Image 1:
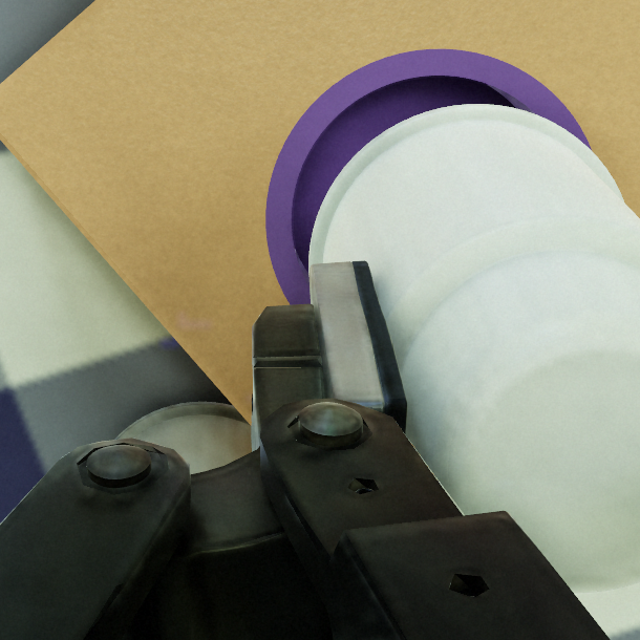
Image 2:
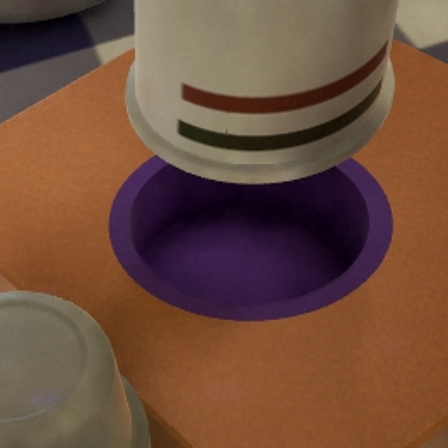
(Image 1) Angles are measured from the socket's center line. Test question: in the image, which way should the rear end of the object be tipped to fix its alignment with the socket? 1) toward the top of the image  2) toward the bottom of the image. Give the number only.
1
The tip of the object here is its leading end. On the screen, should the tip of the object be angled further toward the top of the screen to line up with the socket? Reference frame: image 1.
No
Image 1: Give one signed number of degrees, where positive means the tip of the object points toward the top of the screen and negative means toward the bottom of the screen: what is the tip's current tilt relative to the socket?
5
